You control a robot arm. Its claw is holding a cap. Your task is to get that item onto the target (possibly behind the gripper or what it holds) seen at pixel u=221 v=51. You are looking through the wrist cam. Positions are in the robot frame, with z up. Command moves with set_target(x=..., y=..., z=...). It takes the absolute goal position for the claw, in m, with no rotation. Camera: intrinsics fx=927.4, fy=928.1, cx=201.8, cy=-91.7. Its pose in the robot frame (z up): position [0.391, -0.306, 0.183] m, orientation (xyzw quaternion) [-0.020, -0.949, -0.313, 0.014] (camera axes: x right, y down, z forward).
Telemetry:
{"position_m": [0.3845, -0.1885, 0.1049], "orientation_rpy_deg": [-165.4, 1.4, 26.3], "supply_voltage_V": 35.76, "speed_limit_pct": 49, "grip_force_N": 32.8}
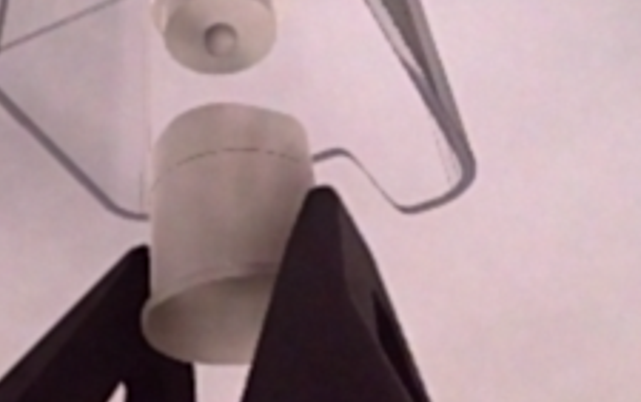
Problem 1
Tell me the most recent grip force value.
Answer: 32.8 N
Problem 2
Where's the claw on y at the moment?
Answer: -0.1885
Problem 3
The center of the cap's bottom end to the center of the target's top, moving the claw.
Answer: set_target(x=0.3845, y=-0.1913, z=0.0871)
